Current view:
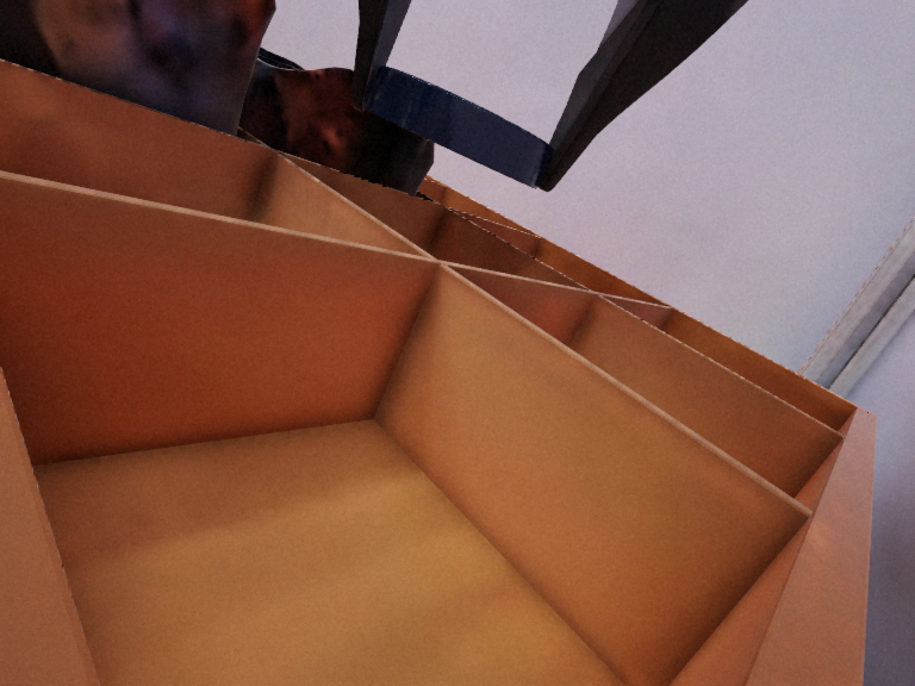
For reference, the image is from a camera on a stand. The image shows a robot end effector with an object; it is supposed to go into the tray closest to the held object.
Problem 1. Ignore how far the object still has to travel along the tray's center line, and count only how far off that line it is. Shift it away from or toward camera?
Toward

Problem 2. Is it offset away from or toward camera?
Away

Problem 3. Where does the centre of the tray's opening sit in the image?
(444, 224)

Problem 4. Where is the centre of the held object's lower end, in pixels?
(452, 150)

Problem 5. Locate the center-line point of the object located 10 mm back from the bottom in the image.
(464, 121)

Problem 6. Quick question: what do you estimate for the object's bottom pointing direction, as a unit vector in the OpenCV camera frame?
[-0.40, 0.86, 0.33]

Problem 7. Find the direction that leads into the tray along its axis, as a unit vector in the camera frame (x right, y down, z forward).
[-0.40, 0.86, 0.32]

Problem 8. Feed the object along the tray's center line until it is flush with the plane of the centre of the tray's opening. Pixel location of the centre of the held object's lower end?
(427, 211)
